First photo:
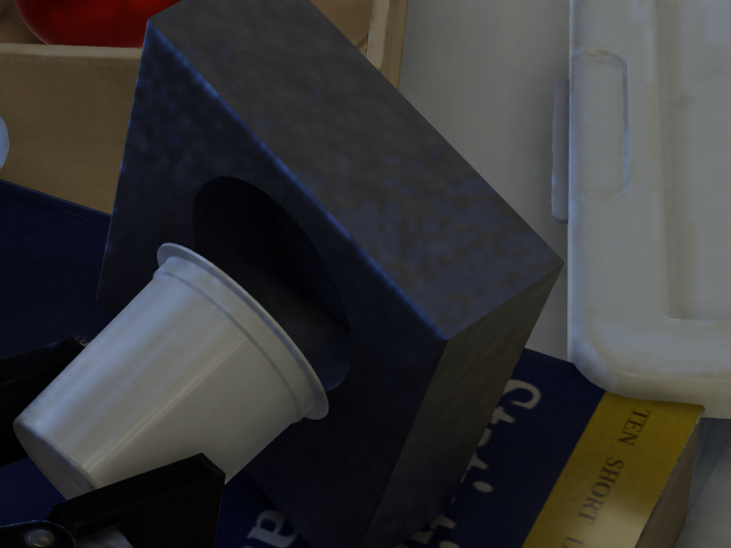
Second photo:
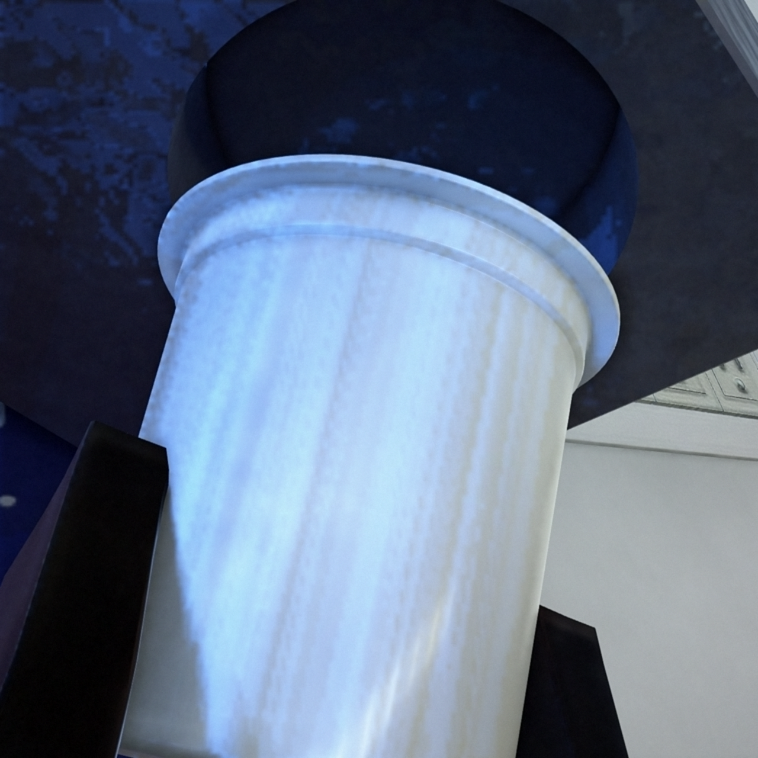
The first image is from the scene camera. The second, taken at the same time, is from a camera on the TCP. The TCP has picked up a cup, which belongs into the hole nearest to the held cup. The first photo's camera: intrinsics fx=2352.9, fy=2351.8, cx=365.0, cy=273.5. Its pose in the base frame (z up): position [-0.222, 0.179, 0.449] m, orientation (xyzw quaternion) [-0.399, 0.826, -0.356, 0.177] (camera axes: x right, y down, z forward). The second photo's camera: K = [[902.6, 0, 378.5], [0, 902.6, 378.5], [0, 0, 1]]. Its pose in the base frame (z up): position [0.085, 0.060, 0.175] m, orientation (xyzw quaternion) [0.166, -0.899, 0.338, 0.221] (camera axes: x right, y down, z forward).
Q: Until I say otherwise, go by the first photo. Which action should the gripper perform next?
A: Swing the cup's tail end 12° toward the top of the picture and 12° toward the viewer, pivoting on its leading end. Shift the cup 5.0 mm toward the top of the picture and 2.6 mm toward the viewer. Then guide it straight in.

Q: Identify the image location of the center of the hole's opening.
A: (269, 285)

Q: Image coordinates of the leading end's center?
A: (243, 330)

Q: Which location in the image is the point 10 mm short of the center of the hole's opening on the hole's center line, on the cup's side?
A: (232, 308)

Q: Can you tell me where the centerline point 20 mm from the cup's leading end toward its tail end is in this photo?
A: (173, 398)

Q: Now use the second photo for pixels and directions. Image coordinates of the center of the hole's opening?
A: (398, 211)

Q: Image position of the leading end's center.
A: (383, 308)

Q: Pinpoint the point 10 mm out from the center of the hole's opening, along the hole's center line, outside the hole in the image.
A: (391, 274)

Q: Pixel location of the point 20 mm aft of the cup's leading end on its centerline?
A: (343, 485)

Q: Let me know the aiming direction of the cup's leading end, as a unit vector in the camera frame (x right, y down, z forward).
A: [0.20, -0.88, 0.43]

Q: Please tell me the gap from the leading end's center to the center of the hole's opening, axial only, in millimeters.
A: 9.2 mm

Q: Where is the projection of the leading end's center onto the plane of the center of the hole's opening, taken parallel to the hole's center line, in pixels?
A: (390, 251)

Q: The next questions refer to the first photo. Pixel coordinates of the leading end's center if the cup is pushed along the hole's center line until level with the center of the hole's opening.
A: (277, 309)

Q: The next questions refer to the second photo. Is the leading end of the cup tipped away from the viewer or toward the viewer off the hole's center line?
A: toward

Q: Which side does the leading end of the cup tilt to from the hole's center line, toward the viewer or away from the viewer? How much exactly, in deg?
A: toward, 15°
